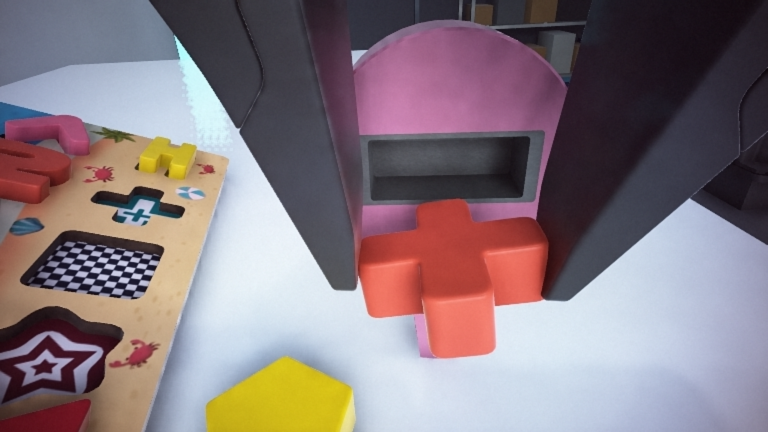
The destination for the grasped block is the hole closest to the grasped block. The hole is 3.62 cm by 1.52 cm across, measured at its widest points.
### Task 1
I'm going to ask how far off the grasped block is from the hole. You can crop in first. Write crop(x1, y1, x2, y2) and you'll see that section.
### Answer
crop(310, 110, 620, 420)
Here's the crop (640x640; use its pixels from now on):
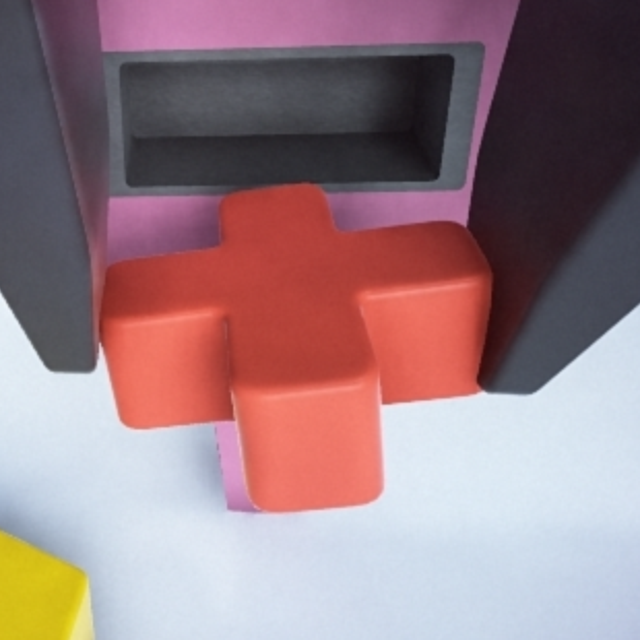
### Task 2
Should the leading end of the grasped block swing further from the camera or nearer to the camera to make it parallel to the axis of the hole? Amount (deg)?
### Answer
nearer, 1°
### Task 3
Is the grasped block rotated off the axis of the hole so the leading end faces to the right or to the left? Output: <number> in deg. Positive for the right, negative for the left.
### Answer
0
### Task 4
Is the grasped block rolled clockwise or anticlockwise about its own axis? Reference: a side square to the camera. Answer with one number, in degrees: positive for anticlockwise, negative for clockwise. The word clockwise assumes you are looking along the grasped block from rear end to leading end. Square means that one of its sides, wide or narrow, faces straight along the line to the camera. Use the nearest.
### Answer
-3
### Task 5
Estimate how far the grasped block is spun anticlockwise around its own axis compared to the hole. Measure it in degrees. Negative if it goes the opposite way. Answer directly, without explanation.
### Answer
7
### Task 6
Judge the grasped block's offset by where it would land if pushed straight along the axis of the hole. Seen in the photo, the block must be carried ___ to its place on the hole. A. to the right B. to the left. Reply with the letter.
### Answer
A
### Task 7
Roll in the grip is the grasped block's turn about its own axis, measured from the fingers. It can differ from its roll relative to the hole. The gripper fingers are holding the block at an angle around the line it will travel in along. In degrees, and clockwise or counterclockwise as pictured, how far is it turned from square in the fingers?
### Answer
12 degrees, counterclockwise
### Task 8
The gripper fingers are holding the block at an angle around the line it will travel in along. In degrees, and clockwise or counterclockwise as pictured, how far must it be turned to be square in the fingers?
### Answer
12 degrees, clockwise
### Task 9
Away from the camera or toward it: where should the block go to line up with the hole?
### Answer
Toward it
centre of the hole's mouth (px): (283, 123)
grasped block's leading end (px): (274, 235)
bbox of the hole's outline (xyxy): [118, 53, 456, 187]
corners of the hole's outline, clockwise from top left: (118, 62), (456, 53), (439, 181), (125, 187)
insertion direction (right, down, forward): [0.03, -0.48, 0.88]
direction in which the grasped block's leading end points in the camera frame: [0.04, -0.47, 0.88]
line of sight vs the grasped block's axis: 29°
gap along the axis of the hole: 1.07 cm
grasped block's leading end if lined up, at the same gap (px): (294, 164)
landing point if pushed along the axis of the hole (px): (266, 189)
